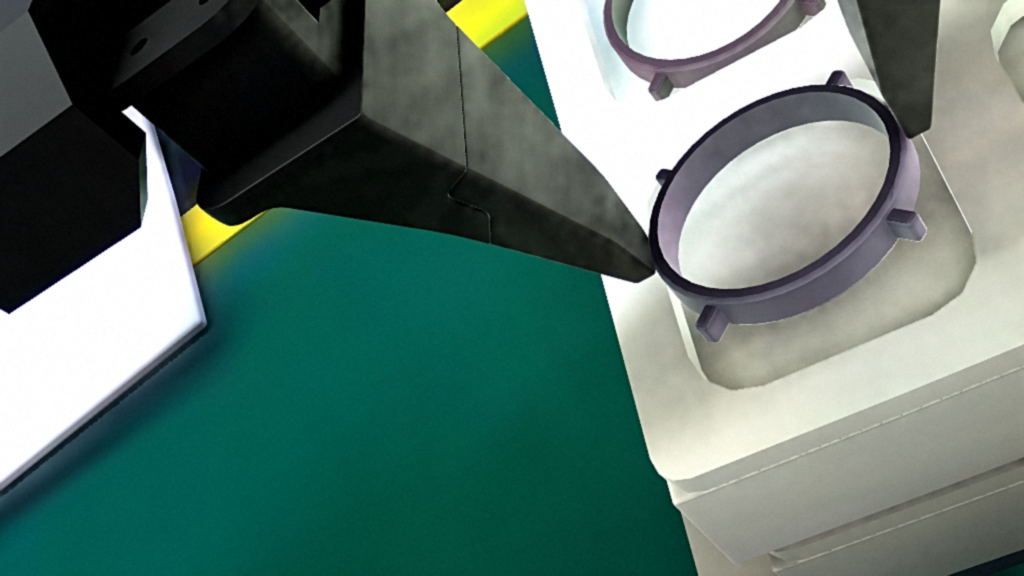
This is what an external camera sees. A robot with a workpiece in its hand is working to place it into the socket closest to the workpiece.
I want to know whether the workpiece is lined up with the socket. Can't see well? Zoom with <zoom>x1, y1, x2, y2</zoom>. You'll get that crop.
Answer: <zoom>454, 0, 1024, 570</zoom>
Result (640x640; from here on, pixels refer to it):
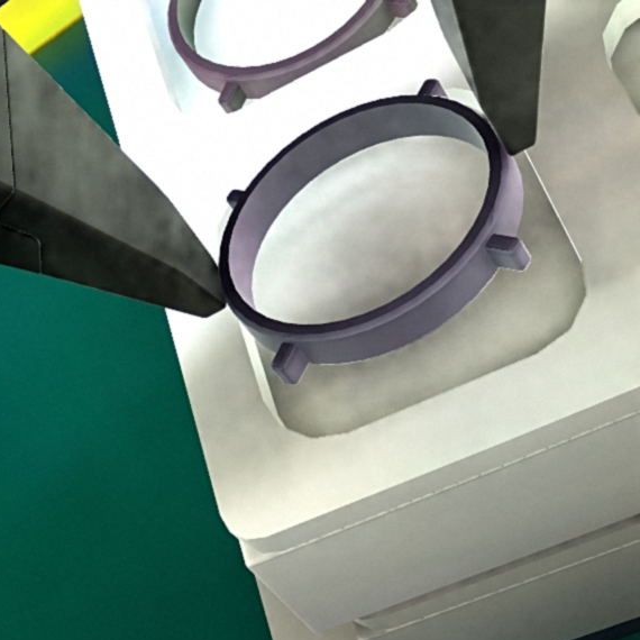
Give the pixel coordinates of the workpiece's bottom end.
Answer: [373, 240]
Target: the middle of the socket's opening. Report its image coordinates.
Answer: [384, 255]
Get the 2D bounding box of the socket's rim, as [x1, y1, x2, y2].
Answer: [203, 64, 614, 463]
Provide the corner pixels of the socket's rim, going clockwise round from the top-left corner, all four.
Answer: [203, 205], [483, 64], [614, 322], [278, 463]
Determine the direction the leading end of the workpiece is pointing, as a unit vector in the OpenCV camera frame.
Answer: [0.56, 0.58, 0.59]
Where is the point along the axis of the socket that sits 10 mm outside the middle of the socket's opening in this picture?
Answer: [363, 222]
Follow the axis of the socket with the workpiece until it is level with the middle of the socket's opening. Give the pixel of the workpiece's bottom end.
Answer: [386, 260]
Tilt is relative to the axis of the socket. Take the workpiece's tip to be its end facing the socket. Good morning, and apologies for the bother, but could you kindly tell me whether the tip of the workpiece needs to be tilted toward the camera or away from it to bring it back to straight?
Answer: Away
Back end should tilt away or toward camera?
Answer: toward
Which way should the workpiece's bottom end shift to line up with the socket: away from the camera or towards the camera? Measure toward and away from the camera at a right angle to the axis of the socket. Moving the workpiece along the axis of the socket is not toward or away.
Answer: Away
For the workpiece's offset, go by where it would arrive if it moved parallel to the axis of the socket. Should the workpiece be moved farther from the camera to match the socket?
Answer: Yes
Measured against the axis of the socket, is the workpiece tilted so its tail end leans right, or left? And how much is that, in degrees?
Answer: 1.1° left
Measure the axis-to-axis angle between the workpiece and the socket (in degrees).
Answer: 10.9
